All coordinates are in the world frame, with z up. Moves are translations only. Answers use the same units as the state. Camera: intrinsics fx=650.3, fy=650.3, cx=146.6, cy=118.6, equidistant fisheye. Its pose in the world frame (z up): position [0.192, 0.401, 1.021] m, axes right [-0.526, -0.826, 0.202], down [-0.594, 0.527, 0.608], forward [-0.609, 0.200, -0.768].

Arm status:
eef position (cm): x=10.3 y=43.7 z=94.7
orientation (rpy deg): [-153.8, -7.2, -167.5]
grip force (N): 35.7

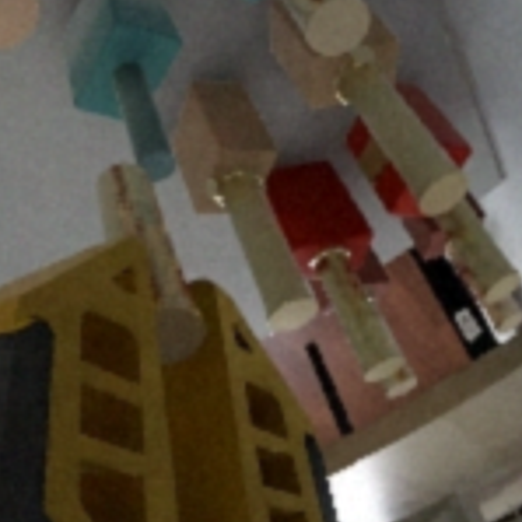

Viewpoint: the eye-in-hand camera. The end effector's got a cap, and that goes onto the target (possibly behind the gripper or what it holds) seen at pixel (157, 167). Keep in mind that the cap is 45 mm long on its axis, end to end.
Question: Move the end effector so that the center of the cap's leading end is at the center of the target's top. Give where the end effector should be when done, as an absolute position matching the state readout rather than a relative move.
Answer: x=9.7 y=43.0 z=94.1
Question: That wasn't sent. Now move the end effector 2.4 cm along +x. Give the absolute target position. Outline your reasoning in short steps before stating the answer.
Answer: Now at x=10.3 y=43.7 z=94.7
Move by x=2.4 y=0.0 z=0.0
x: 10.3 + 2.4 = 12.7
y: 43.7 + 0.0 = 43.7
z: 94.7 + 0.0 = 94.7
Answer: x=12.7 y=43.7 z=94.7
